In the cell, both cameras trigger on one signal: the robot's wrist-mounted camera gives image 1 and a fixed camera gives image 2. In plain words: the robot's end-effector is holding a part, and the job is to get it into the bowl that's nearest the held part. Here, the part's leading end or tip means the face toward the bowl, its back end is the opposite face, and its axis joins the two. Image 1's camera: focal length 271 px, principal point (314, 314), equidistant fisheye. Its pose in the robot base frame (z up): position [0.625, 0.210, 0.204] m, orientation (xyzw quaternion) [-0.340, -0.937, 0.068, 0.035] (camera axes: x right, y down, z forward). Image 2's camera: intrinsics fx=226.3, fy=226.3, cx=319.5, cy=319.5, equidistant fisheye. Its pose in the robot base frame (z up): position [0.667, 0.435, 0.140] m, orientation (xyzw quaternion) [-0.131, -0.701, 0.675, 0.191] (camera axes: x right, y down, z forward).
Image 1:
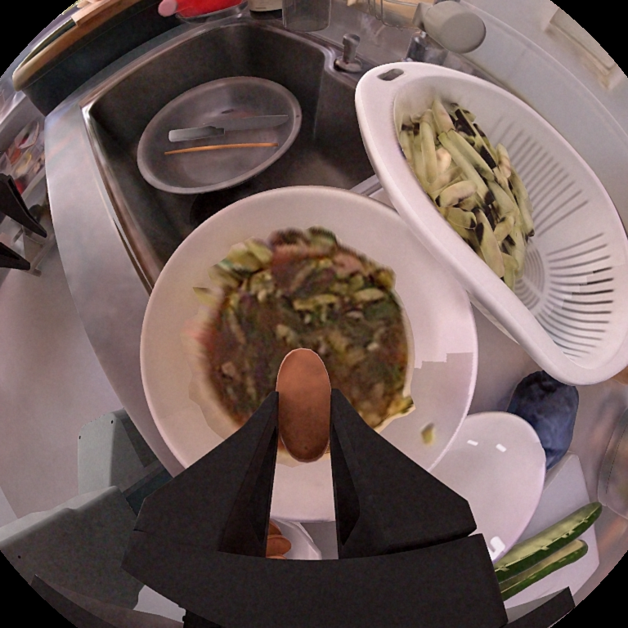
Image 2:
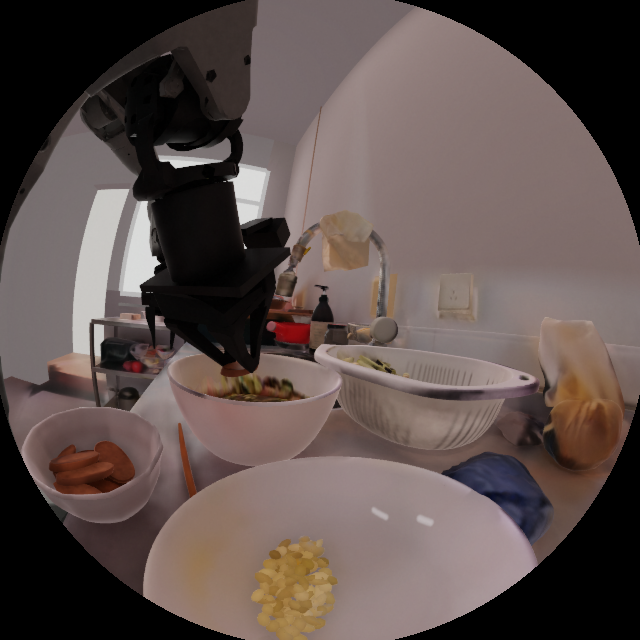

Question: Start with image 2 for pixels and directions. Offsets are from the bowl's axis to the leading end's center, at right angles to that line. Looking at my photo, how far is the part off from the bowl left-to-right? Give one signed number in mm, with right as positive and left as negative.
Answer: -14.5 mm

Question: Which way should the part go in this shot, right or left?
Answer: It should go right.

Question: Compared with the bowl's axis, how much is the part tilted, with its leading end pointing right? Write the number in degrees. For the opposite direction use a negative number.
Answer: 0

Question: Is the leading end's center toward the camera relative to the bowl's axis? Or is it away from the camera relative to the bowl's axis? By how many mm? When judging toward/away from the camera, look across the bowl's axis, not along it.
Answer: 20.2 mm toward

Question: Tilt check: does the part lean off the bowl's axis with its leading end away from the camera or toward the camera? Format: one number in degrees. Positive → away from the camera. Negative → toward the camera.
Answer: -1

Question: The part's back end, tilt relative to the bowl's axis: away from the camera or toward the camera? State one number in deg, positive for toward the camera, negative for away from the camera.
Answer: -1
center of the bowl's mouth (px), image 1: (309, 354)
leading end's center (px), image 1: (304, 409)
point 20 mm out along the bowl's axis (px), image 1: (309, 354)
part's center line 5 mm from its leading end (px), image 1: (304, 412)
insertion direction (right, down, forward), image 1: [-0.02, 0.15, 0.99]
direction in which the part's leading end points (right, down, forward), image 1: [-0.02, 0.16, 0.99]
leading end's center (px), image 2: (240, 370)
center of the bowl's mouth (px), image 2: (254, 369)
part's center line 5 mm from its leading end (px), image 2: (240, 365)
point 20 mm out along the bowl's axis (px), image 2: (255, 350)
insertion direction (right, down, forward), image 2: [-0.09, 1.00, 0.02]
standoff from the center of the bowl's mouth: 3.1 mm
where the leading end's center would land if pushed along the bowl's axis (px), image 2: (239, 374)
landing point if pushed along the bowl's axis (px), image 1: (304, 408)
